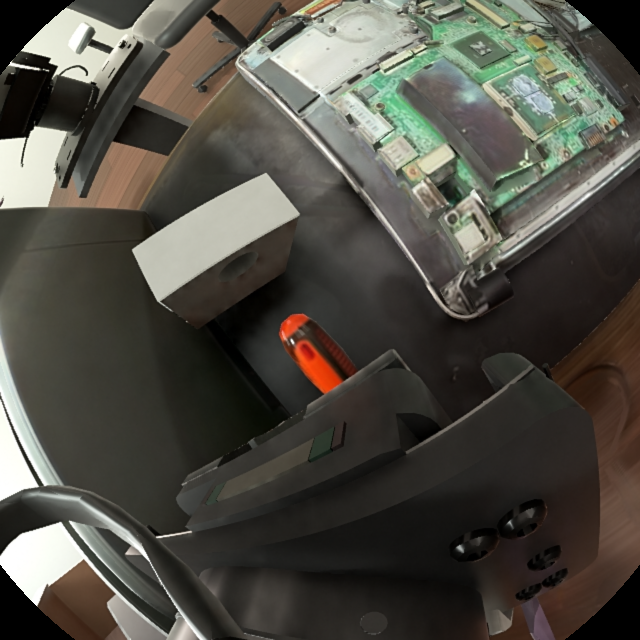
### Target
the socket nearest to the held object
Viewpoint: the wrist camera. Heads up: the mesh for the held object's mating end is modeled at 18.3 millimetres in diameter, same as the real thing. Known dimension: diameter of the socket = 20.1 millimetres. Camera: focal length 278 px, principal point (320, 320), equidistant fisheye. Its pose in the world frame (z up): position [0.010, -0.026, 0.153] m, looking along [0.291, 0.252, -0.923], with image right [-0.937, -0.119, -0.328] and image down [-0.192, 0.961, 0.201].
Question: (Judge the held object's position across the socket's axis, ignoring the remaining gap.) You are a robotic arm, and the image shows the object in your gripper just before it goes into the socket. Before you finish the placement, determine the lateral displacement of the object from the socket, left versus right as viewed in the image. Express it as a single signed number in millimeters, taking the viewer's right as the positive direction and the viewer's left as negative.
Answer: +4.2 mm
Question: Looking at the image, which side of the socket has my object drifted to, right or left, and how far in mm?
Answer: Right, 4.2 mm
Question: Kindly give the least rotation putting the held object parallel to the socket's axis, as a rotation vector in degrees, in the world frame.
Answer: [6, 6, -2]
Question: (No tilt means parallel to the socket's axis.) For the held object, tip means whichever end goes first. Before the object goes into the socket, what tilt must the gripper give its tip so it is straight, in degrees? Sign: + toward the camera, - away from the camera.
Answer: -6°
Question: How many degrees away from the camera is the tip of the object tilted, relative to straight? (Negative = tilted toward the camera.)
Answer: -6°
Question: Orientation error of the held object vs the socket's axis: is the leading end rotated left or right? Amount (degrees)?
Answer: left, 5°
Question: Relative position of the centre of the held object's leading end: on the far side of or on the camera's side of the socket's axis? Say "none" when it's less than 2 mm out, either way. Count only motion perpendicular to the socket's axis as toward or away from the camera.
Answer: far side
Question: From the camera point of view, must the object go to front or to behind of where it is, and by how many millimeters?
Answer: To front, 4.0 mm
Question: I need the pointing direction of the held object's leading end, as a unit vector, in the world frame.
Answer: [0.73, -0.67, 0.14]
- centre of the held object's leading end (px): (286, 319)
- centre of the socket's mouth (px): (238, 267)
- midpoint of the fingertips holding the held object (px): (359, 392)
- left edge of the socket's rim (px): (218, 281)
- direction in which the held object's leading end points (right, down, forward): [-0.65, -0.76, -0.09]
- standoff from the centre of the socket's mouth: 29.5 mm
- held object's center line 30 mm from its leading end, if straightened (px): (328, 377)
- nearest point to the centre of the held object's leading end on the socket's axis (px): (277, 324)
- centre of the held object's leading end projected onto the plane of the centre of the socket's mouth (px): (248, 264)
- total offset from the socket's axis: 5.9 mm
